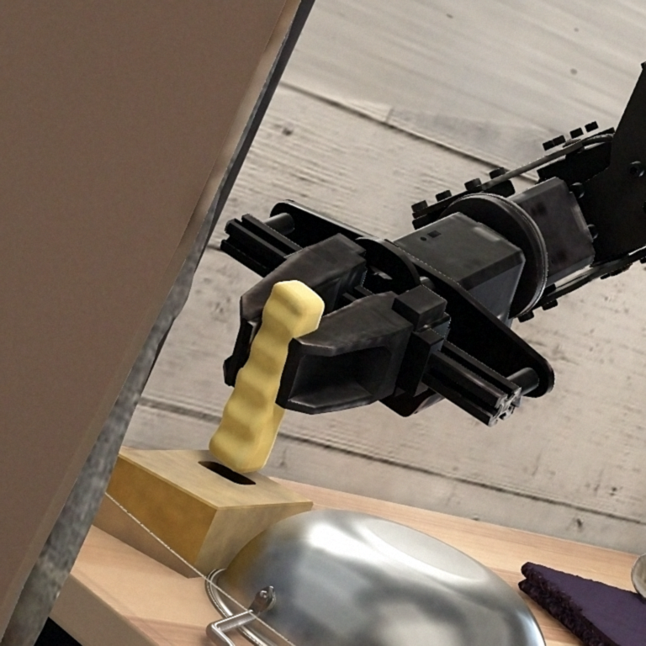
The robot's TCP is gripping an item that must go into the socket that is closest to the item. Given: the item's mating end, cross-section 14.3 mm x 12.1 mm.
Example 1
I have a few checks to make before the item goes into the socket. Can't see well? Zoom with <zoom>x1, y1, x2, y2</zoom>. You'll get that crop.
<zoom>80, 260, 360, 540</zoom>
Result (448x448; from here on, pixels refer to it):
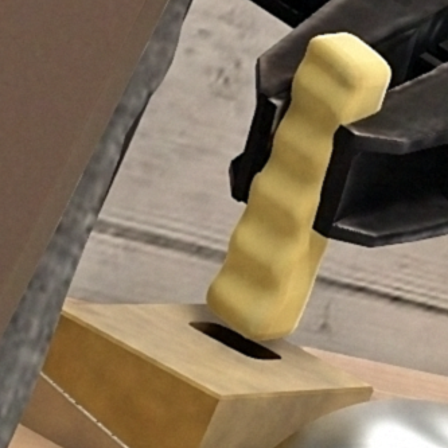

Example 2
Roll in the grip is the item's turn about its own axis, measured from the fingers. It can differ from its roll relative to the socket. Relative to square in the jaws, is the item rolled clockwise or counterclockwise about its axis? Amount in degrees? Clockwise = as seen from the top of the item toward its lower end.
clockwise, 6°

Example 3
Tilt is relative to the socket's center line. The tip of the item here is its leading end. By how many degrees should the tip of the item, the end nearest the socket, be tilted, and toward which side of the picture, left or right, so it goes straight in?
2° to the left

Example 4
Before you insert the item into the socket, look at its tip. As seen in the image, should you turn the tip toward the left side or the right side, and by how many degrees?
The left side, 2 degrees

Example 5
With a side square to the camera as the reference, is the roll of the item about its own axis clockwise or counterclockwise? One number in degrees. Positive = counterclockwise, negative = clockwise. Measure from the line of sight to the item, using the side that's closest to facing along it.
-35

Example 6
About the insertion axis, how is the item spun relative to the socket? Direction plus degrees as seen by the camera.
CW 10°

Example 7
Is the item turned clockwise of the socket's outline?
Yes.

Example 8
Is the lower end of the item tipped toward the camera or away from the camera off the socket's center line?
away

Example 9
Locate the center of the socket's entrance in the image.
(235,340)

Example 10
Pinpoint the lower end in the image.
(246,323)

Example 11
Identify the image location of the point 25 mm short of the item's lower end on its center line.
(294,199)

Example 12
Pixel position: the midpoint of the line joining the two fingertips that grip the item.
(303,157)

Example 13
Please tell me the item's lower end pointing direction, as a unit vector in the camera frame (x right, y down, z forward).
[-0.34, 0.85, 0.40]

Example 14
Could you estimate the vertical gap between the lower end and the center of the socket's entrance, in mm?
3.5 mm

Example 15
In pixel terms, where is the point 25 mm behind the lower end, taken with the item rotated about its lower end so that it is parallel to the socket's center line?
(303,189)

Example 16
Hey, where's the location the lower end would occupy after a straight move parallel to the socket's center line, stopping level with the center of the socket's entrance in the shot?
(238,341)
